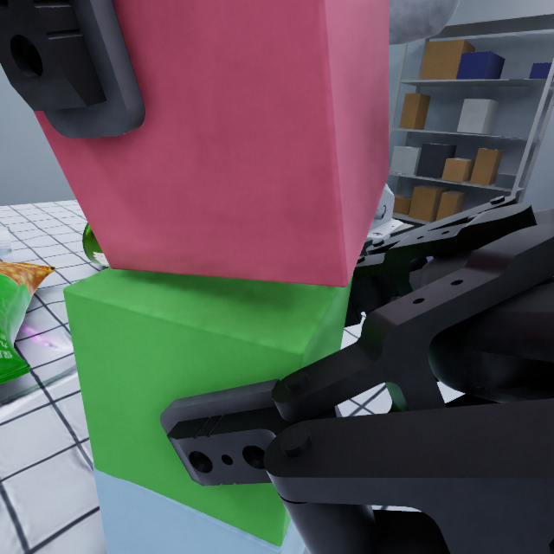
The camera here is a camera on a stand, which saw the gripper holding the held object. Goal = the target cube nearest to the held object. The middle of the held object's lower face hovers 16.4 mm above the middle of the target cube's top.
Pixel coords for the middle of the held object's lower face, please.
(264, 217)
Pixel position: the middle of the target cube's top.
(233, 268)
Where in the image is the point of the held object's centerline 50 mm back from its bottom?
(226, 38)
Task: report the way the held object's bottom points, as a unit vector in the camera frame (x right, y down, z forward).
[0.18, 0.82, 0.54]
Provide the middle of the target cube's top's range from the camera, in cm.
12.2 cm
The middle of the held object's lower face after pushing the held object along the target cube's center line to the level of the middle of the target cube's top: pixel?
(262, 264)
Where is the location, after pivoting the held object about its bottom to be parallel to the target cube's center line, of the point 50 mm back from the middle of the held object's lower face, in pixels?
(275, 39)
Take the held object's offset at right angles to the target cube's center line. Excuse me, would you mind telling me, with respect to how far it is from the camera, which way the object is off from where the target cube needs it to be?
Too far from the camera
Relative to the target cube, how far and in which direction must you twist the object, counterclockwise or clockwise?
Twist it 2° counterclockwise.
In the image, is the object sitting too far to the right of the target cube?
Yes
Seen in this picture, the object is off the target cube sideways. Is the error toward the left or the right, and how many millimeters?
Toward the right, 9.5 mm
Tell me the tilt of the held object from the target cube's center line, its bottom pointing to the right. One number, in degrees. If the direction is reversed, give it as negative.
+15
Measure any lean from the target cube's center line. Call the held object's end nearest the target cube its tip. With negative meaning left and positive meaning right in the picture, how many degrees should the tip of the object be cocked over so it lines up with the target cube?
-15°
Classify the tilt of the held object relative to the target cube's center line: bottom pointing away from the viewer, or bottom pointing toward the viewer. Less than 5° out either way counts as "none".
away
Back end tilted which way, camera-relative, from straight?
Toward the camera.
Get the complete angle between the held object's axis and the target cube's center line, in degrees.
18°
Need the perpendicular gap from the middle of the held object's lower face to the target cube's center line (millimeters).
10.6 mm
